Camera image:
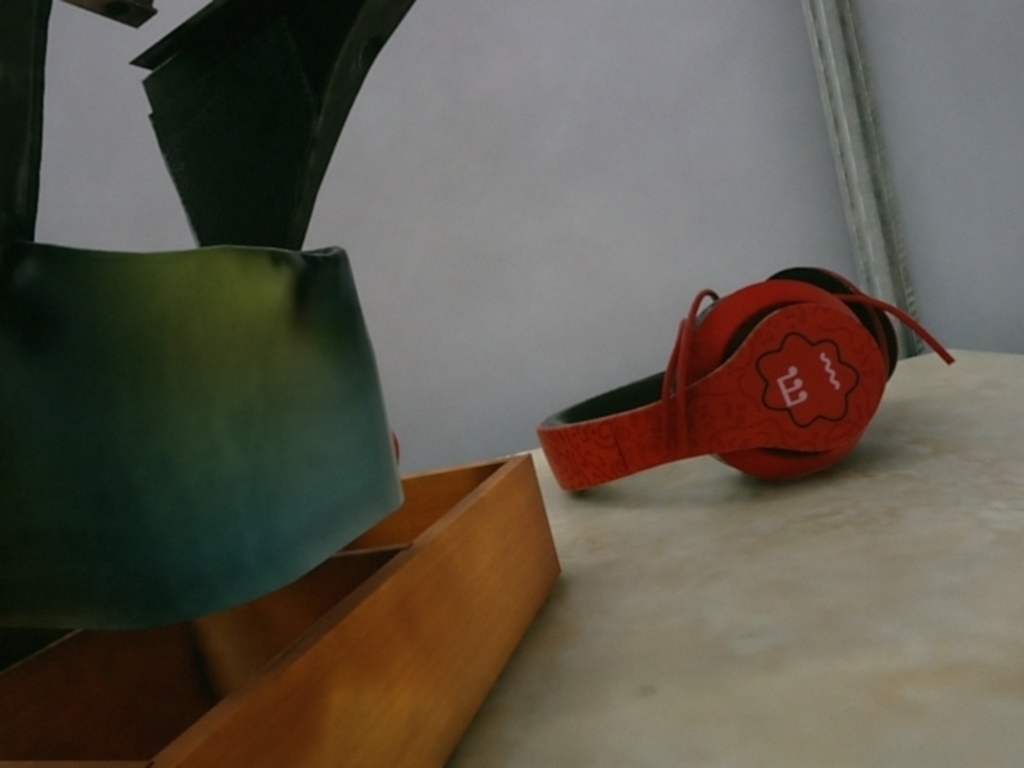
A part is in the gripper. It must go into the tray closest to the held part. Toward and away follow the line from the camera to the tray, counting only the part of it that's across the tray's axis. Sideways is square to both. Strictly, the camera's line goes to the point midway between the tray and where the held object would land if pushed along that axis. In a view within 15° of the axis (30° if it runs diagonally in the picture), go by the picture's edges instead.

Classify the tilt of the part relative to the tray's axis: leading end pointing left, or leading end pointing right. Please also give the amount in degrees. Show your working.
Leading end at [215, 546]
50 mm back along its center line: [168, 335]
If it were straight, that would be at [152, 339]
The difference has a component of 15.5 px right
At about 4.88 px/mm, that's 15.5 / 4.88 = 3.2 mm
Its rear end leans asin(3.2 / 50) = 4° that way, so its leading end points left
Answer: left, 4°
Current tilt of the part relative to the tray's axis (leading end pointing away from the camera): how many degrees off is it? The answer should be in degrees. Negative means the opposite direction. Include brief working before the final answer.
Leading end at [215, 546]
50 mm back along its center line: [168, 335]
If it were straight, that would be at [152, 339]
The difference has a component of 1.3 px toward the camera
At about 0.46 px/mm, that's 1.3 / 0.46 = 2.8 mm
Its rear end leans asin(2.8 / 50) = 3° that way, so its leading end points away from the camera
Answer: 3
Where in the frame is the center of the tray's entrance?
[164, 640]
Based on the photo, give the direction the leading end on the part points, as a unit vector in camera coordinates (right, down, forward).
[0.17, 0.98, 0.11]
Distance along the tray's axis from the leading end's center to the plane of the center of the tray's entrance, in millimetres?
17.1 mm
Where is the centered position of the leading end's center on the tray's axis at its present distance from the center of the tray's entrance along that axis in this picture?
[142, 570]
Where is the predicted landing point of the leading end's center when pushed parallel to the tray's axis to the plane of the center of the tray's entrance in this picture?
[236, 614]
